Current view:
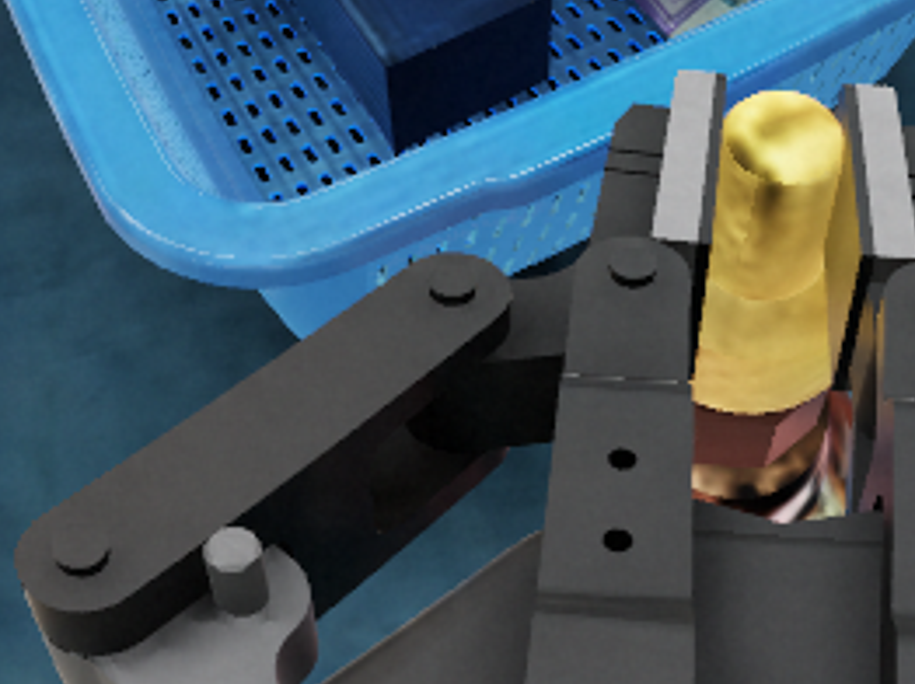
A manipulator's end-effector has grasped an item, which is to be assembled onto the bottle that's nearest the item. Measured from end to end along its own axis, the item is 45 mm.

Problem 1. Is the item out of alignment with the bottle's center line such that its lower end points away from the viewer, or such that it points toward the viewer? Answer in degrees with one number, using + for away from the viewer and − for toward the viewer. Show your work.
If it were straight, the item would be seen about 34° from end-on
It's seen about 31° from end-on
Its back end leans 34 - 31 = 3° toward the viewer, so its lower end points away from the viewer
So: +3
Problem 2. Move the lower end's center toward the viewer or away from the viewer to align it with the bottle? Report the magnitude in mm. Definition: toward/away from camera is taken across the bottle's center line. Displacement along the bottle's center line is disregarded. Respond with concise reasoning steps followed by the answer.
Lower end at (745, 314), bottle at (738, 344)
Gap along the axis ≈ 2.3 mm
Pushed straight on, it lands at (743, 322)
Its miss has a component of 22.3 px away from the viewer
Scale that way ≈ 5.43 px/mm
Offset = 22.3 / 5.43 = 4.1 mm
So: 4.1 mm toward
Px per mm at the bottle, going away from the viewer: 5.5
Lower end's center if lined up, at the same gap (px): (740, 336)
